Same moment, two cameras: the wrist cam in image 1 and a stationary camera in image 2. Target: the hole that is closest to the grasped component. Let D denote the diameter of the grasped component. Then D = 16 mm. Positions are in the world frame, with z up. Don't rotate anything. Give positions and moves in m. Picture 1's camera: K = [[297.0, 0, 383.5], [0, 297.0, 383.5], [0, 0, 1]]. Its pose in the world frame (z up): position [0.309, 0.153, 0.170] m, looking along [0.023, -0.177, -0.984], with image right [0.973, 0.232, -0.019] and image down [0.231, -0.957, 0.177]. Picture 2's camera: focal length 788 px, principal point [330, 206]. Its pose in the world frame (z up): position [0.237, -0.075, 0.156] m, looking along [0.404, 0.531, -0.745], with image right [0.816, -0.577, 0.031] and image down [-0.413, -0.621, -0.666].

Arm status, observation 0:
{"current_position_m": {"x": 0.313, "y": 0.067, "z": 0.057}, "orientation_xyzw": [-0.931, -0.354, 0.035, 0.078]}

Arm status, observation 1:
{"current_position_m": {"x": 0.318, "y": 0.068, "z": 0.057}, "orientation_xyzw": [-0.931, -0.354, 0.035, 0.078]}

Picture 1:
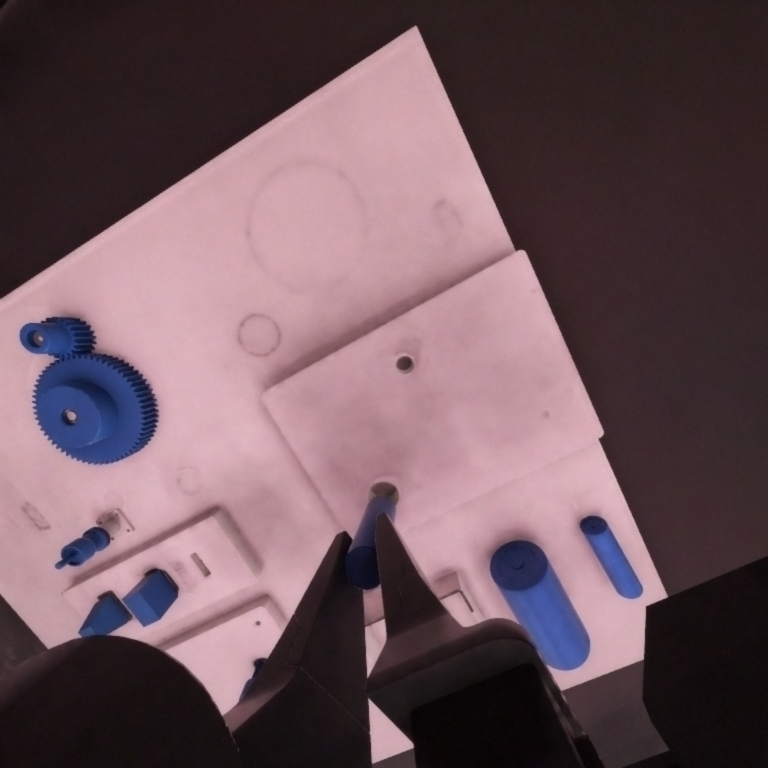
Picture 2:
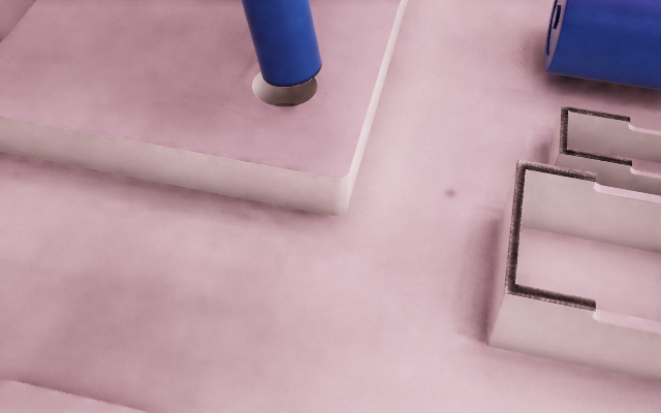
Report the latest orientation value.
[-0.931, -0.354, 0.035, 0.078]
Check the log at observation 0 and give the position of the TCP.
{"x": 0.313, "y": 0.067, "z": 0.057}
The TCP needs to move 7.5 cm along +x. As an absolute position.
{"x": 0.393, "y": 0.068, "z": 0.057}
